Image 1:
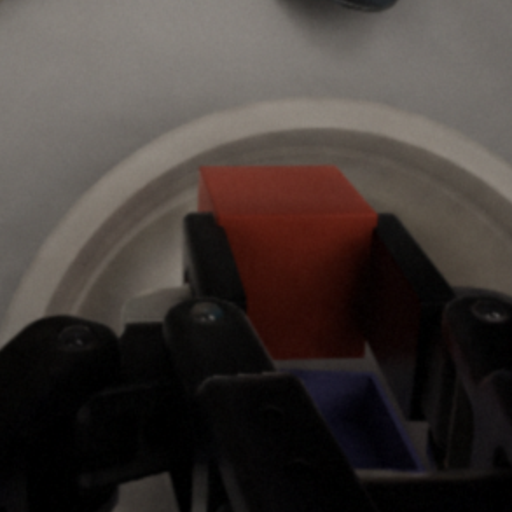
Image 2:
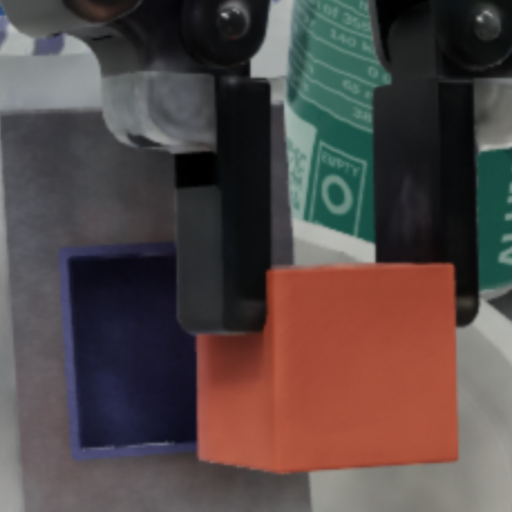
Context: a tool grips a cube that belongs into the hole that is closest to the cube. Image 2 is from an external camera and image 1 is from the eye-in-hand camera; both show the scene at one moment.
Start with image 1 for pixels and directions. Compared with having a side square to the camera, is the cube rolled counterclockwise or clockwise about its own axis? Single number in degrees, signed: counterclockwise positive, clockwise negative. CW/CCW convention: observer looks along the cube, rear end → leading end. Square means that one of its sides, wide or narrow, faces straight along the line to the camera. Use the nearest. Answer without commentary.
+13
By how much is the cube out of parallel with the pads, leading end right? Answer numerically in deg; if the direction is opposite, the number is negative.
0
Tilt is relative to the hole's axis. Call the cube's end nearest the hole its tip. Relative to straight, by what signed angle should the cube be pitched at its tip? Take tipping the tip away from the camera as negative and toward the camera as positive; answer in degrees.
-4°
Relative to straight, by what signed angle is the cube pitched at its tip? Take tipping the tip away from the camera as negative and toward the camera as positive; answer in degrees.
+4°
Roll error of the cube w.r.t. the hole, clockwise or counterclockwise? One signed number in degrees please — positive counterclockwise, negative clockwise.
-1
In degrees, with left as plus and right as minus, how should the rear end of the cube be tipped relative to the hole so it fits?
-6°
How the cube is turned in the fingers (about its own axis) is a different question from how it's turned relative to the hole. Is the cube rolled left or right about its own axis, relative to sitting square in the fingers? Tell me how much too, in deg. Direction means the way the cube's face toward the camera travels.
1° right
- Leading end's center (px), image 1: [273, 324]
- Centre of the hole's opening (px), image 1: [323, 417]
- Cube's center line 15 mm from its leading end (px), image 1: [277, 256]
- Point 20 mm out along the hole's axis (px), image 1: [339, 335]
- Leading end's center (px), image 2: [284, 360]
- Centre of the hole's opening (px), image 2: [165, 347]
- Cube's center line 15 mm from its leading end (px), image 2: [325, 366]
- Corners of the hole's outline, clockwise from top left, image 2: [67, 256], [249, 247], [262, 437], [80, 450]
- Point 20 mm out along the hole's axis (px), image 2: [204, 342]
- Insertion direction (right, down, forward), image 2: [-0.30, 0.06, 0.95]
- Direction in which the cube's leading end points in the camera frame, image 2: [-0.38, -0.03, 0.92]
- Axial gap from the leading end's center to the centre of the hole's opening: 19.8 mm
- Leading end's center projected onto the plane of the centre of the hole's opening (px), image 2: [243, 364]
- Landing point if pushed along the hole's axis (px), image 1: [260, 404]
